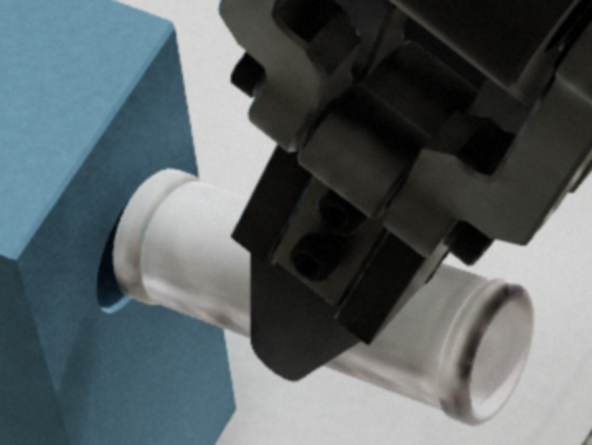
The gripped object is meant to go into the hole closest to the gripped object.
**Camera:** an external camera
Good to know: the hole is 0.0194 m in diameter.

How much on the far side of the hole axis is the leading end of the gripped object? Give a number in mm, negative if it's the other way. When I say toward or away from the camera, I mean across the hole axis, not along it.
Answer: -3.2
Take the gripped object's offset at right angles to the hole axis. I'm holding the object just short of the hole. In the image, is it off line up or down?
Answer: up
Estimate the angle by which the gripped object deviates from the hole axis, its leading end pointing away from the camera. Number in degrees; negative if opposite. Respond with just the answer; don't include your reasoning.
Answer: 10
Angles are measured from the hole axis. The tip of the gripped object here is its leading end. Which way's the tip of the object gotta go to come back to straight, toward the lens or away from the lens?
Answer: Toward
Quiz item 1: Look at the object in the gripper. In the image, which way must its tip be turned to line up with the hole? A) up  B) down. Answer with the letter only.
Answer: A
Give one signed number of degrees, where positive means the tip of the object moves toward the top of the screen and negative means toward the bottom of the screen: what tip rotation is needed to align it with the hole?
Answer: 2
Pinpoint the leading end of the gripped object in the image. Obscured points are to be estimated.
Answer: (151, 233)
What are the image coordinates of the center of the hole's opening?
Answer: (133, 246)
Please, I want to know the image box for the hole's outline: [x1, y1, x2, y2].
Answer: [96, 180, 168, 312]
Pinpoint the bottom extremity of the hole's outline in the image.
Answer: (106, 312)
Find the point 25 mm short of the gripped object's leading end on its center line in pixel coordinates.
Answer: (307, 288)
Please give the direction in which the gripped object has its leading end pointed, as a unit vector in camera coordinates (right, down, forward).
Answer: [-0.79, -0.30, 0.54]
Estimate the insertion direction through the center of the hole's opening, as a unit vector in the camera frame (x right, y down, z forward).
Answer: [-0.85, -0.36, 0.38]
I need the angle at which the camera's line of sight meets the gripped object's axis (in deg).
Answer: 59
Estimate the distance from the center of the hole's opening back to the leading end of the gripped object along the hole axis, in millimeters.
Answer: 2.9
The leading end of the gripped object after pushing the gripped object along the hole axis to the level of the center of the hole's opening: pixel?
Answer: (132, 225)
